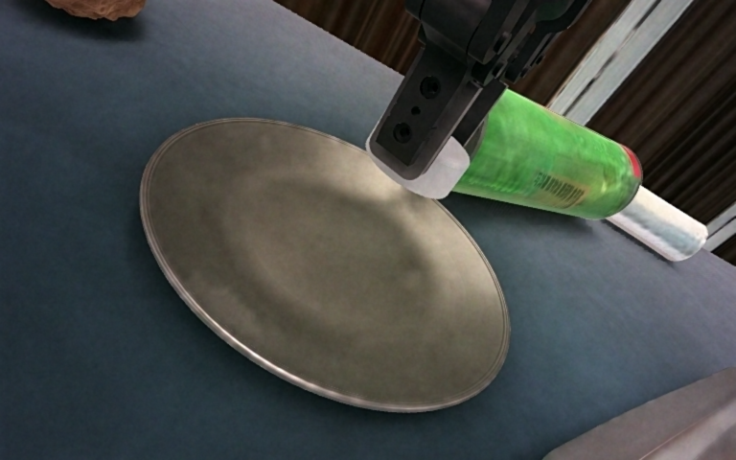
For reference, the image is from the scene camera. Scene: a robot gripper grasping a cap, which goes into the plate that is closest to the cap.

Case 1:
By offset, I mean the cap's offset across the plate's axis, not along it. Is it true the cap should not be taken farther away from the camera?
Yes
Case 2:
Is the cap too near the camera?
No
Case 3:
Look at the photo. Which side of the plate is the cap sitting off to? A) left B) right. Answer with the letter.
B
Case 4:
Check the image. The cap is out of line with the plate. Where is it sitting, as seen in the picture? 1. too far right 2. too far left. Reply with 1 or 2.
1
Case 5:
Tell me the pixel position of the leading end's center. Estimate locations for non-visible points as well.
(407, 167)
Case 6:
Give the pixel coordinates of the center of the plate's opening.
(354, 224)
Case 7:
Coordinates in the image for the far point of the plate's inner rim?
(392, 167)
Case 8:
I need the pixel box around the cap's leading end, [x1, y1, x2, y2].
[365, 138, 447, 199]
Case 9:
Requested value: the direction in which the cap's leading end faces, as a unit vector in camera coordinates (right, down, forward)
[-0.48, 0.71, 0.52]
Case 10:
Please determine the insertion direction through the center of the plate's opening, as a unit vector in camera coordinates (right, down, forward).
[-0.47, 0.72, 0.52]
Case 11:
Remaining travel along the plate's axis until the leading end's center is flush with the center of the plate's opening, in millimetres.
15.5 mm
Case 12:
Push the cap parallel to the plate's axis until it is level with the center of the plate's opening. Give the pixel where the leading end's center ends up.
(388, 196)
